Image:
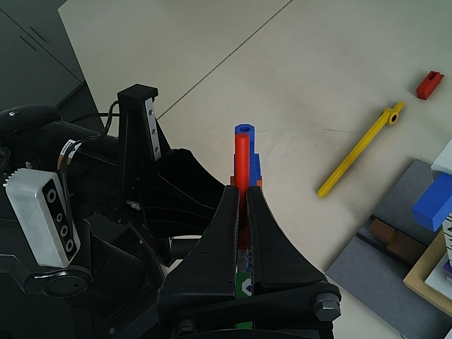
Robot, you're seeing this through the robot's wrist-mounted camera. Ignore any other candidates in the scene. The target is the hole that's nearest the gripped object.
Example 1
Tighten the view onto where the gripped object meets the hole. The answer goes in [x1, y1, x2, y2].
[200, 230, 300, 330]
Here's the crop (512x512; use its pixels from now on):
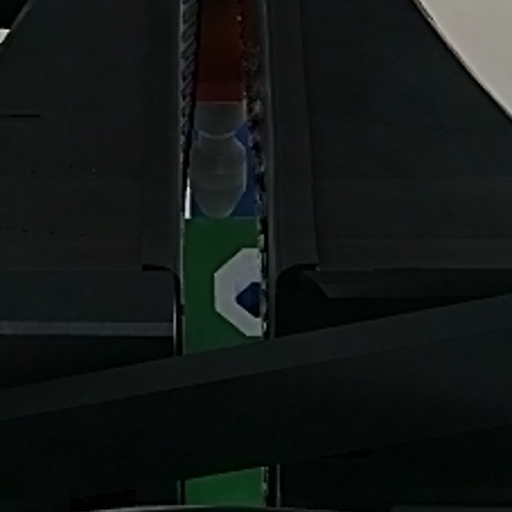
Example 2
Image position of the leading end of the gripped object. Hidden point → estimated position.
[217, 209]
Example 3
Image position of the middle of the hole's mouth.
[265, 291]
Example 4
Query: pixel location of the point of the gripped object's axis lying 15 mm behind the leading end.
[217, 96]
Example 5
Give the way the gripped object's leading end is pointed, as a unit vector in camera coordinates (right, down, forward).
[0.02, 0.89, 0.46]
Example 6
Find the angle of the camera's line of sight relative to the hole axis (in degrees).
36
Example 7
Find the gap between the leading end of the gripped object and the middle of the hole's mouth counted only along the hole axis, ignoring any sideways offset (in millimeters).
12.2
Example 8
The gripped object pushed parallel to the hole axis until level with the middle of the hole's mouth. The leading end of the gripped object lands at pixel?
[217, 280]
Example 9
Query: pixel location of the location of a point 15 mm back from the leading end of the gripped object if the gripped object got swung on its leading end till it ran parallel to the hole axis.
[217, 113]
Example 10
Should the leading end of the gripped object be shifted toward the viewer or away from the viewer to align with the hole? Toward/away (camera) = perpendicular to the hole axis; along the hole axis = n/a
Toward
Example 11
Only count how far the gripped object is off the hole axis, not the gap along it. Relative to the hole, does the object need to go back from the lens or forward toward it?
Forward toward the lens, 1.2 mm.
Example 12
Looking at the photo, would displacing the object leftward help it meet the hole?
No
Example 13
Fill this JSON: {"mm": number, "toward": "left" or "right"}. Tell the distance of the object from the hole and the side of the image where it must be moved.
{"mm": 5.3, "toward": "right"}
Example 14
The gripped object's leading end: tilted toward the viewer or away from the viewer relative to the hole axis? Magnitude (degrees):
9 deg toward
